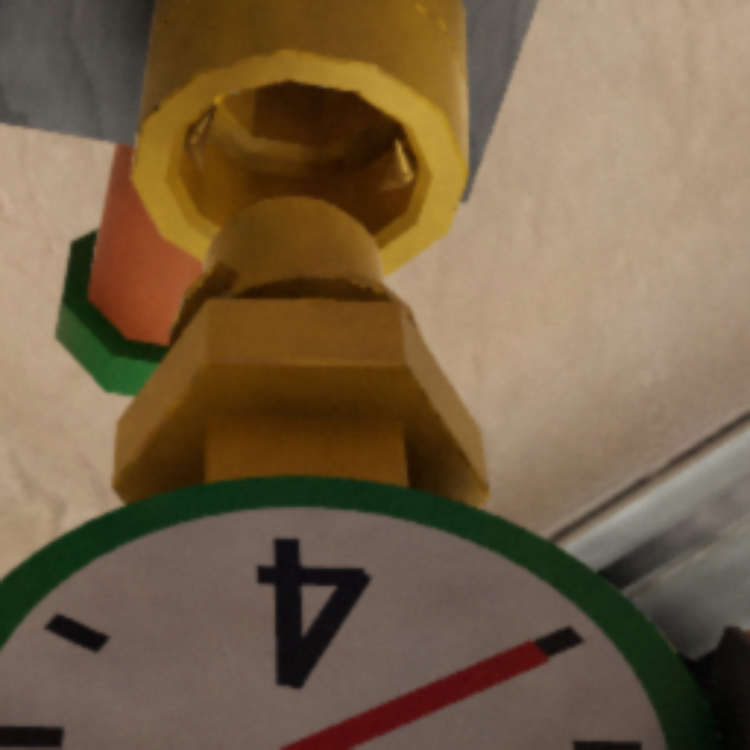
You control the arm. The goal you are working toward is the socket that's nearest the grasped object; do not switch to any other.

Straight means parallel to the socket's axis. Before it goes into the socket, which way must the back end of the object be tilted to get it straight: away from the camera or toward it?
The back end must be tilted 11.8° away from the camera.
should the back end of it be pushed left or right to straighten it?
left
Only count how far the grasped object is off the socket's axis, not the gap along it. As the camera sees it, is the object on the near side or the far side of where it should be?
the near side
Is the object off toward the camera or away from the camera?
toward the camera
